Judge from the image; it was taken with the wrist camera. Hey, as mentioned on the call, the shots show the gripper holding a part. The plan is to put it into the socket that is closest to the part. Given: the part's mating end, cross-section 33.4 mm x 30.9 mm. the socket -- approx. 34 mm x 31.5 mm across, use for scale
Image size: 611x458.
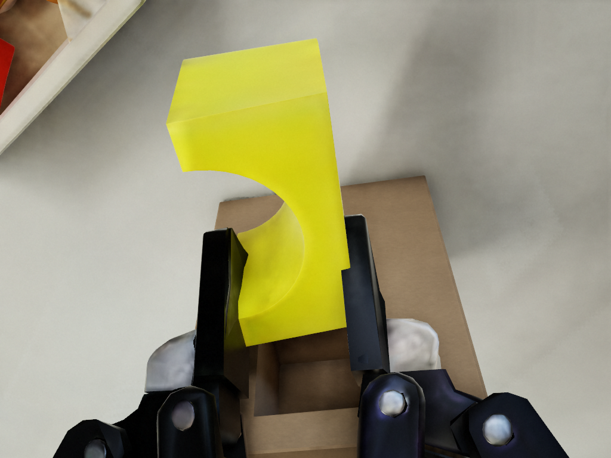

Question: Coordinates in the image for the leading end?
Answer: (300, 289)
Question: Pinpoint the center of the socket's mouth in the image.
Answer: (310, 355)
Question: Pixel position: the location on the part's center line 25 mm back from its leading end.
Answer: (284, 217)
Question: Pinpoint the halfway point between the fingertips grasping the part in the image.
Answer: (288, 237)
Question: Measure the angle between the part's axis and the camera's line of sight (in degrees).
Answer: 46
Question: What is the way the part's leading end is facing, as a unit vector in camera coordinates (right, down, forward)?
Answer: [0.15, 0.78, 0.61]
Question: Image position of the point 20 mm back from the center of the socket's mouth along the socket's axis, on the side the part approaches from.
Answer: (298, 312)
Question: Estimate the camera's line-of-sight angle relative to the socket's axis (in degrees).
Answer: 34
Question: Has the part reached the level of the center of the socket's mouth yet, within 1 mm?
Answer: no
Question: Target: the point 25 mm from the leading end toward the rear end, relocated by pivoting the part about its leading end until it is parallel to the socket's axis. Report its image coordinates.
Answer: (282, 222)
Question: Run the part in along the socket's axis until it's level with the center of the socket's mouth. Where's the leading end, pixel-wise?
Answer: (311, 328)
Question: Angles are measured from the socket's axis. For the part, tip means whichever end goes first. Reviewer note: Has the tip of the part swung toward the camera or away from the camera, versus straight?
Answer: The tip has swung 5° toward the camera.
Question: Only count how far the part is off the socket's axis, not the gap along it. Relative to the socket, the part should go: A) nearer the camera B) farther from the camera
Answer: A
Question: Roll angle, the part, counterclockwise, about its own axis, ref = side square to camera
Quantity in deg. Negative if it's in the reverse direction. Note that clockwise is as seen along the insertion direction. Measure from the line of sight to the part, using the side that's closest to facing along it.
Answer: -4
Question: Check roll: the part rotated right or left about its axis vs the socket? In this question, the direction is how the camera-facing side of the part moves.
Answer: right
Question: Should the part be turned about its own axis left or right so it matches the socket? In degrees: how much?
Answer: 6° left
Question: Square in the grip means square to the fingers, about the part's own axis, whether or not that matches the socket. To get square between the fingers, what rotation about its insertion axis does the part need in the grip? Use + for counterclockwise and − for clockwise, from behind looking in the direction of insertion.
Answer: -6°
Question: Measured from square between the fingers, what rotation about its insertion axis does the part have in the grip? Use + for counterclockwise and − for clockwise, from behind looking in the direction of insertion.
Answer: 6°
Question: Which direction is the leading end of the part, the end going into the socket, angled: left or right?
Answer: left
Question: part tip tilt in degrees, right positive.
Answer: -2
